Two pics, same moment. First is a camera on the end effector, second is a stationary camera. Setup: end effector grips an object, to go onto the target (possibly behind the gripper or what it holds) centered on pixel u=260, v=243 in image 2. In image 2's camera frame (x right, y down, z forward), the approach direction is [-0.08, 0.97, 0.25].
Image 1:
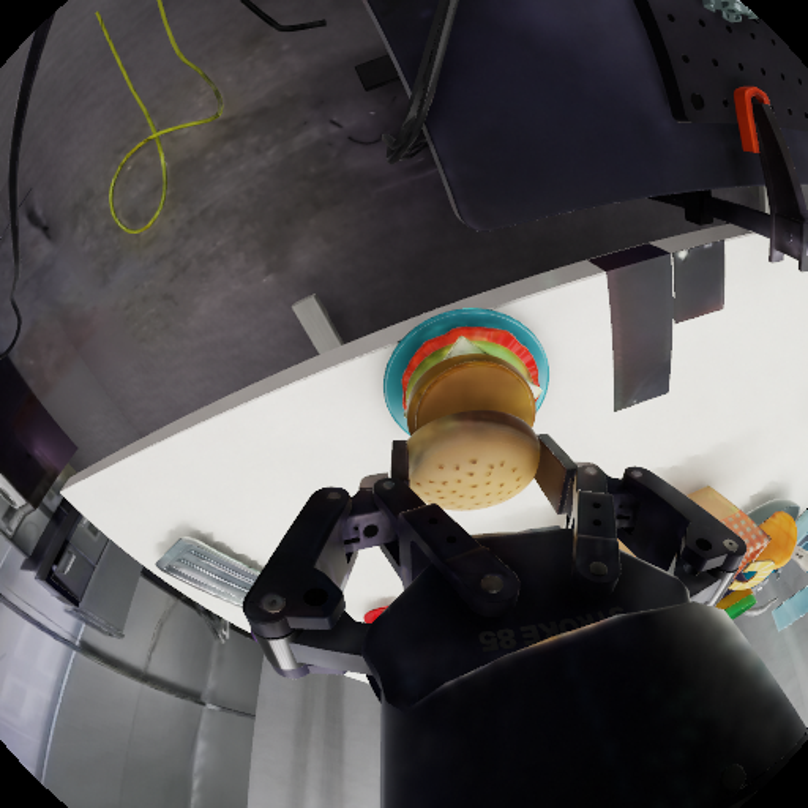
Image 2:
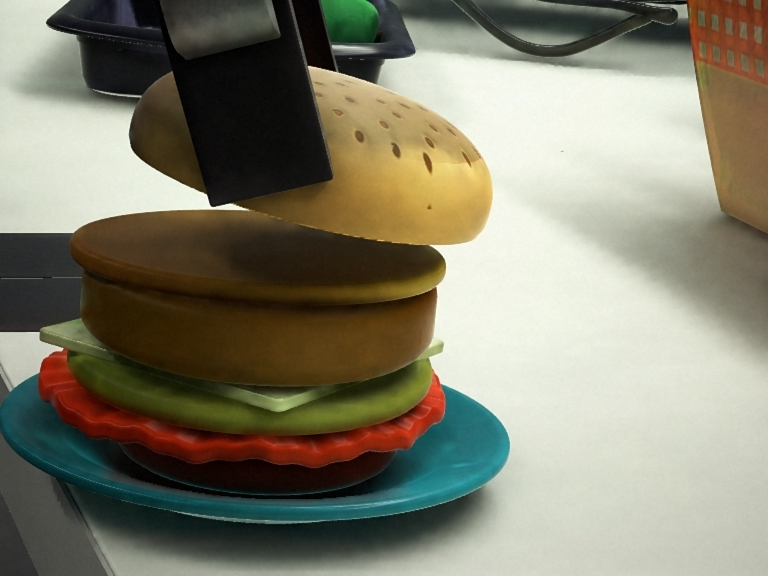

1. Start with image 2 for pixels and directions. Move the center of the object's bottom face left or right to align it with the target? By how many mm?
left, 7.9 mm
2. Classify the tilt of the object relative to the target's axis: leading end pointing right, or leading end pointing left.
left
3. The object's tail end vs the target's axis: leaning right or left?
right
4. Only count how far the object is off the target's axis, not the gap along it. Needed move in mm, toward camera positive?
-3.8 mm
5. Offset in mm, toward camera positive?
3.8 mm
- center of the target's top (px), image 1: [474, 426]
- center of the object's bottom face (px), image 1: [469, 455]
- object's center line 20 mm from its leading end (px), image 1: [474, 491]
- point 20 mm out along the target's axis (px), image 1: [480, 455]
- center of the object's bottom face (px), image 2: [306, 189]
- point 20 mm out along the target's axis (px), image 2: [267, 139]
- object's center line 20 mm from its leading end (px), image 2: [332, 86]
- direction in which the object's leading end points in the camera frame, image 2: [-0.26, 0.94, 0.23]
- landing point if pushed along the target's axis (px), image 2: [301, 251]
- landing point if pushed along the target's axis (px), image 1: [466, 439]
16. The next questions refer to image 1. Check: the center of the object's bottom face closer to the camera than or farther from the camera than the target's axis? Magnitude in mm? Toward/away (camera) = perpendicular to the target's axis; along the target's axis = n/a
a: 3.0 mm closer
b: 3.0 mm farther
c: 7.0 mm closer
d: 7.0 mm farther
d
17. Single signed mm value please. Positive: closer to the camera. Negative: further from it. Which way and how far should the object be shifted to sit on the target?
7.0
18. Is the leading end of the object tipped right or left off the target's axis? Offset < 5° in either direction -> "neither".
neither
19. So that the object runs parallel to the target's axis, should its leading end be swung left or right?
left
